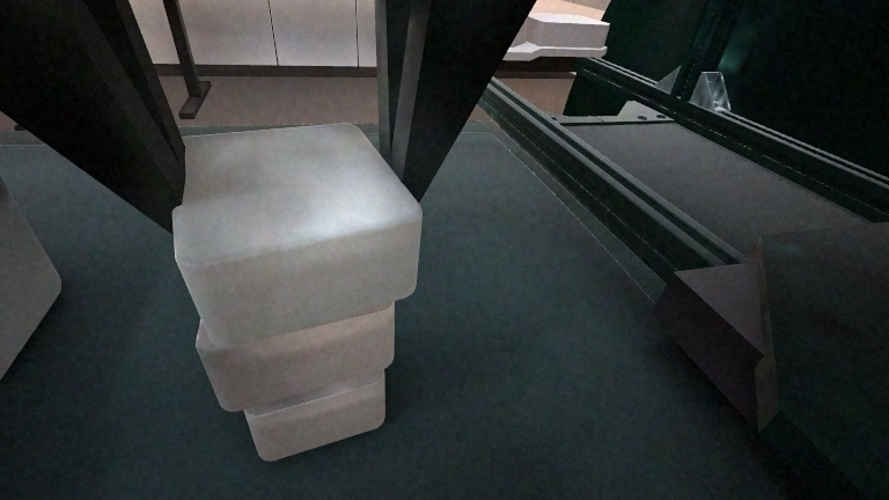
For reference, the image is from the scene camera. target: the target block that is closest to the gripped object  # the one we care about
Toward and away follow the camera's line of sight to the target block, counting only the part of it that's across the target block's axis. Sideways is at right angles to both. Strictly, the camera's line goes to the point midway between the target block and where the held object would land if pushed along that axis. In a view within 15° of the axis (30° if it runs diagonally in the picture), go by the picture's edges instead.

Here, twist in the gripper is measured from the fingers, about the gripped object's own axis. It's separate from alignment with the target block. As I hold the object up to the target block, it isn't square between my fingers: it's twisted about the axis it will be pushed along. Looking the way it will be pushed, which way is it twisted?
Counterclockwise
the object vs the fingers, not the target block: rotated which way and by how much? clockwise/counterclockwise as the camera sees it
counterclockwise, 6°
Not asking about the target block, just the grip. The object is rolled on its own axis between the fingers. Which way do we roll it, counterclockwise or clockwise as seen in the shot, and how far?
Clockwise, 6°
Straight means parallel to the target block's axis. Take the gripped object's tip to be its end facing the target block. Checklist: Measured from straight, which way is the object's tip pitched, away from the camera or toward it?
The tip is pitched 6° away from the camera.
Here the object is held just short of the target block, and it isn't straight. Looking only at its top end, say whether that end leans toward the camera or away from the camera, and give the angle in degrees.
Toward the camera, 6°
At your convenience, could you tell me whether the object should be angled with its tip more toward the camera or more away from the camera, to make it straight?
Toward
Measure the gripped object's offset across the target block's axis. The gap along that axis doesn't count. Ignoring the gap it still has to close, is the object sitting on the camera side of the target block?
Yes
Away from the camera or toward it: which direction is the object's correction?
Away from the camera.
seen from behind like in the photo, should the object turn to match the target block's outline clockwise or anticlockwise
clockwise
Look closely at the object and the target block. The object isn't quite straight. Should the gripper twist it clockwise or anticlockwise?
clockwise
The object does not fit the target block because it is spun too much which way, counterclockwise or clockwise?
counterclockwise
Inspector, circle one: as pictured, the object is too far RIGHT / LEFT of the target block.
Right
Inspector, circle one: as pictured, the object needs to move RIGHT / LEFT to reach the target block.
Left
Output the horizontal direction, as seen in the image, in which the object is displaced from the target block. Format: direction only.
right
